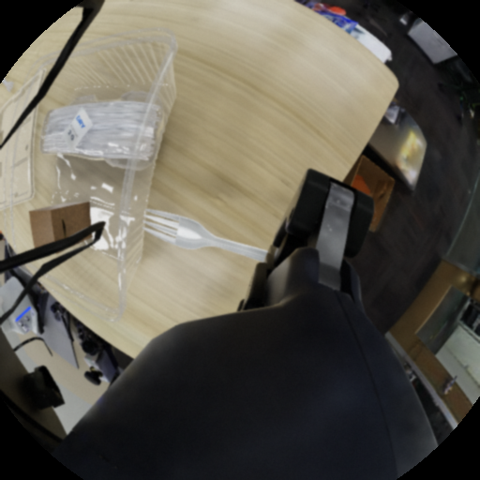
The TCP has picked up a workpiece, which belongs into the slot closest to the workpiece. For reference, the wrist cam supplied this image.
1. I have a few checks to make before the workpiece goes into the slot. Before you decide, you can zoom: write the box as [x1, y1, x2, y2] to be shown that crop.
[0, 70, 280, 350]
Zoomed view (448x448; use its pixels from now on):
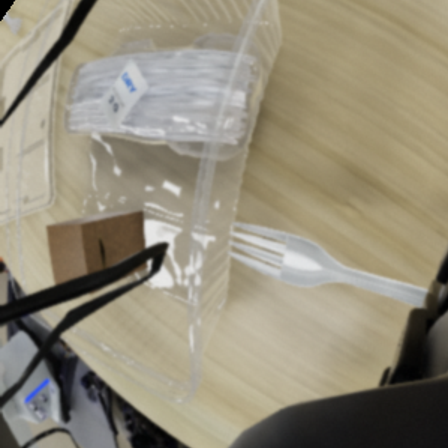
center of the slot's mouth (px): (103, 255)
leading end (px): (228, 237)
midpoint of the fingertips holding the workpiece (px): (445, 304)
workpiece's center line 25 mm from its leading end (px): (266, 250)
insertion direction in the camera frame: [-1.00, -0.06, -0.01]
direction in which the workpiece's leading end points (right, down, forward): [-0.95, -0.31, 0.00]
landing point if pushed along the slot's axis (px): (94, 235)
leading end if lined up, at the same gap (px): (235, 262)
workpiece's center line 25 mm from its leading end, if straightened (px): (269, 238)

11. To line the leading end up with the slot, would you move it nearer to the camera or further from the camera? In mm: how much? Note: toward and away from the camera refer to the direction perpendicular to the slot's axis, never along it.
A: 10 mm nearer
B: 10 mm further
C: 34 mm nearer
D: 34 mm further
B

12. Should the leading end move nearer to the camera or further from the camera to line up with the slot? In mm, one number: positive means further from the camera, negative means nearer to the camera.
10

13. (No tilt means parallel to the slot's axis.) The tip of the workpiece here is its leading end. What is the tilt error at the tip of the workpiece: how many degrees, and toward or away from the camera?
1.7° away from the camera

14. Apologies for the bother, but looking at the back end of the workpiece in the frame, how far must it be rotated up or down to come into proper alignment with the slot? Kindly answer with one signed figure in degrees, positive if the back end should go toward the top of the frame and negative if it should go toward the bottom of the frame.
+14.5°

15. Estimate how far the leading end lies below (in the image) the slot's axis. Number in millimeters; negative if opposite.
-14
